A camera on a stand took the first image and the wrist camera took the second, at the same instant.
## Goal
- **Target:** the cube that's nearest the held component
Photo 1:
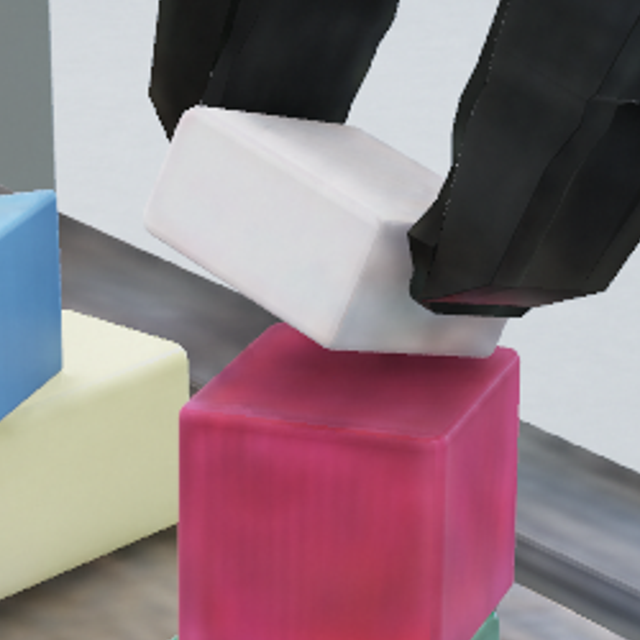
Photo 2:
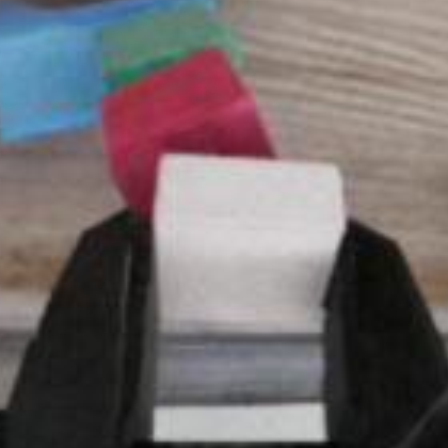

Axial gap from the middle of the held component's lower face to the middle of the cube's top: 8 mm
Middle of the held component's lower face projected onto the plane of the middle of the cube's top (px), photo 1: [315, 365]
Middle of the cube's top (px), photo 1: [351, 374]
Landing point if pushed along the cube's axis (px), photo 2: [233, 188]
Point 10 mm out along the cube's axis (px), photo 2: [219, 221]

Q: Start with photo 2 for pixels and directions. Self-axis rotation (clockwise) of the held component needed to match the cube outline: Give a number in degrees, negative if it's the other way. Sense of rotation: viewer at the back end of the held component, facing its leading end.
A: -23

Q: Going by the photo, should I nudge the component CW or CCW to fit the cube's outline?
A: Nudge it 23° CCW.

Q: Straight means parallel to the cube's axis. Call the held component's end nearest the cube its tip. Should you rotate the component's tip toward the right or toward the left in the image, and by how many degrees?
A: Toward the left, 19°

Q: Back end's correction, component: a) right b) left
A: a
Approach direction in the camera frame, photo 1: [0.02, 0.94, 0.33]
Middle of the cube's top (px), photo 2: [208, 193]
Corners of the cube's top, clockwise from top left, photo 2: [102, 165], [252, 95], [302, 220], [169, 281]
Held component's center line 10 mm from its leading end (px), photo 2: [243, 255]
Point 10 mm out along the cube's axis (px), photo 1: [350, 287]
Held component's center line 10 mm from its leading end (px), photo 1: [349, 211]

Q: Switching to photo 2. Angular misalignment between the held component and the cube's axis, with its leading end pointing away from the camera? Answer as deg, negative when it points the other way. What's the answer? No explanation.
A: -12

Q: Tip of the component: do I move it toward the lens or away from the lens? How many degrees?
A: Away from the lens, 12°
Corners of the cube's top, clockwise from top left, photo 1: [172, 407], [272, 314], [523, 343], [438, 440]
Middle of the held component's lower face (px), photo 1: [314, 294]
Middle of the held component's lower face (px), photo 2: [243, 211]

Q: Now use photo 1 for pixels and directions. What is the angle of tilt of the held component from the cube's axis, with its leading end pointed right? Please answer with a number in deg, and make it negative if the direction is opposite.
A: -22

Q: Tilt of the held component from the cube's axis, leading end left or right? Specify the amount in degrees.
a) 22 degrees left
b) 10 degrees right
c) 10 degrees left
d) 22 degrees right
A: a
